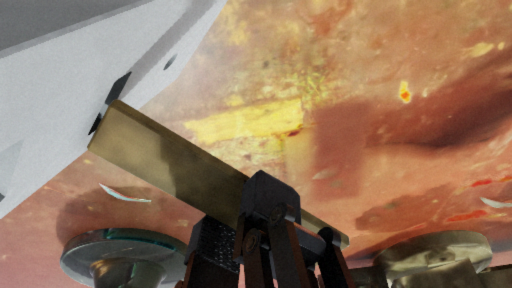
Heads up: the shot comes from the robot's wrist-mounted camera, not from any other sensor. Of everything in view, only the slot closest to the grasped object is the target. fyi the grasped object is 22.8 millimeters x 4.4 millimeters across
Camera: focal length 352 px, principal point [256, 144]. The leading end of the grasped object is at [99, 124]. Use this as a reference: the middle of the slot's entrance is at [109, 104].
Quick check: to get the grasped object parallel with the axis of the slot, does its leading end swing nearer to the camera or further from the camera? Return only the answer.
further
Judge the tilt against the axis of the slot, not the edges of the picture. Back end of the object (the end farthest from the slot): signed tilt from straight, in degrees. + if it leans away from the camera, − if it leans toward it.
8.1°
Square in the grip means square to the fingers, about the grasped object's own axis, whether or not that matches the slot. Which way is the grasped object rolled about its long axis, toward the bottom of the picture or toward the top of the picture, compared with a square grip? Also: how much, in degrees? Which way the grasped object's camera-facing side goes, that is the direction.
2.0° up
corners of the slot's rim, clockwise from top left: [114, 81], [133, 69], [104, 123], [86, 137]
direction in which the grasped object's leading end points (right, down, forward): [-0.81, -0.51, -0.30]
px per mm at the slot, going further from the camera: 0.8
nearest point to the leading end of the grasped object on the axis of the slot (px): [115, 109]
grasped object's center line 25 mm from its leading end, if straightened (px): [164, 174]
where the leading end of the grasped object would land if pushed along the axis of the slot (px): [92, 118]
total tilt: 11.7°
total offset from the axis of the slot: 7 mm
